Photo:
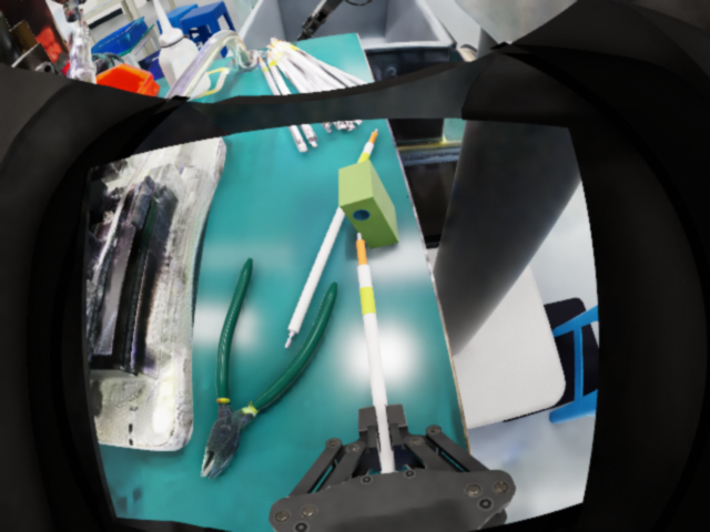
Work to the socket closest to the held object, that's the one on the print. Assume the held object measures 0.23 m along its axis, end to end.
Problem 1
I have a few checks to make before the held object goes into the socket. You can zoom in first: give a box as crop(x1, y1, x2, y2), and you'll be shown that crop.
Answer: crop(310, 180, 430, 300)
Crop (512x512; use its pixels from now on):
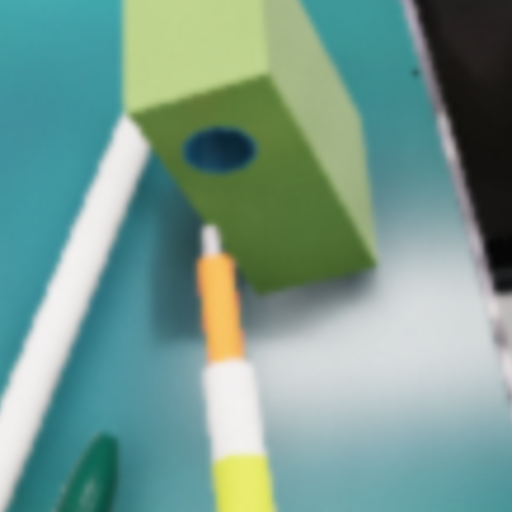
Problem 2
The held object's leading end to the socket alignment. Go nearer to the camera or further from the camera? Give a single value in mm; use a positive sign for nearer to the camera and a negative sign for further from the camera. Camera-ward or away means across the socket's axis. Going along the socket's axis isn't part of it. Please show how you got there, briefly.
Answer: Leading end at (210, 229), socket at (219, 150)
Gap along the axis ≈ 11.4 mm
Pushed straight in, it lands at (207, 170)
Its miss has a component of 19.6 px further from the camera
Scale that way ≈ 3.82 px/mm
Offset = 19.6 / 3.82 = 5.1 mm
Answer: 5.1
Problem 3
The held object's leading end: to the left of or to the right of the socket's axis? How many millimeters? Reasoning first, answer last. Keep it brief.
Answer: Leading end at (210, 229), socket at (219, 150)
Gap along the axis ≈ 11.4 mm
Pushed straight in, it lands at (207, 170)
Its miss has a component of 13.3 px to the left
Scale that way ≈ 6.34 px/mm
Offset = 13.3 / 6.34 = 2.1 mm
Answer: 2.1 mm left
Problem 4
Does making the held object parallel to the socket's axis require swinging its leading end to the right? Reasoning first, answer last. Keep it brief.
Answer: Leading end at (210, 229)
30 mm back along its center line: (231, 400)
If it were straight, that would be at (217, 401)
The difference has a component of 13.9 px to the right
At about 6.92 px/mm, that's 13.9 / 6.92 = 2.0 mm
Its rear end leans asin(2.0 / 30) = 4° that way, so its leading end points to the left
Answer: Yes
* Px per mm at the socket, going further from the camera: 3.9
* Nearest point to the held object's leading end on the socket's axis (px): (222, 209)
